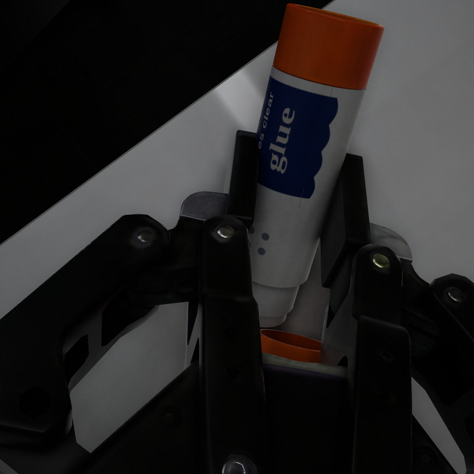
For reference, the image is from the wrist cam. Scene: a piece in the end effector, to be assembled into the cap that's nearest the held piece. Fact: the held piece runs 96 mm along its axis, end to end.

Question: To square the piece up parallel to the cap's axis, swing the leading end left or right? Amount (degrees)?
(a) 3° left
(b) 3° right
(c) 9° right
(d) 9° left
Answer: b

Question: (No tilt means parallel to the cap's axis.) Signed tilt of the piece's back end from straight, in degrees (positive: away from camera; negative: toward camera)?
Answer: -25°

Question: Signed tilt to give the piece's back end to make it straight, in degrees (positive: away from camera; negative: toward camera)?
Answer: +25°
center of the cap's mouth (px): (295, 340)
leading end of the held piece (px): (256, 308)
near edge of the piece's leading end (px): (250, 325)
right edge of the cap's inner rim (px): (331, 348)
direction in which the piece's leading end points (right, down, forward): [-0.21, 0.88, 0.43]
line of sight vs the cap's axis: 81°
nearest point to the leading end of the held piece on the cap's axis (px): (300, 319)
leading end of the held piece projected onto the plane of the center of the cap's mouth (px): (251, 328)
